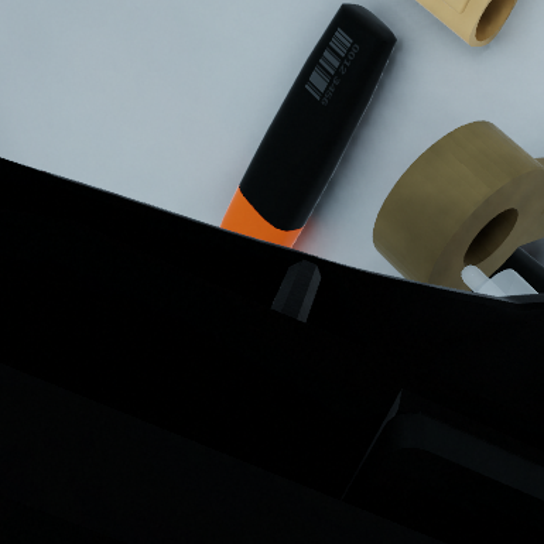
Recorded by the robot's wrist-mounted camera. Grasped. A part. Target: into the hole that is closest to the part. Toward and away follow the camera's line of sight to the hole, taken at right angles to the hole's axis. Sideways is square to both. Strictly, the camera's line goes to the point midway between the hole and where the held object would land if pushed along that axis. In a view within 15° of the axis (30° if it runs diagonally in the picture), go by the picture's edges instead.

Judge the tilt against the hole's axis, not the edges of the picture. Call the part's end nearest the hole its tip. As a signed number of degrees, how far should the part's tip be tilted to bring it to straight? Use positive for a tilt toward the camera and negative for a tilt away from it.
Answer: +4°

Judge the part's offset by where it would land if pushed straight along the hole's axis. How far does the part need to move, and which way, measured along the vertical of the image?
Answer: 7.9 mm toward the top

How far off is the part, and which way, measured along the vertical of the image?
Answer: 7.9 mm toward the bottom
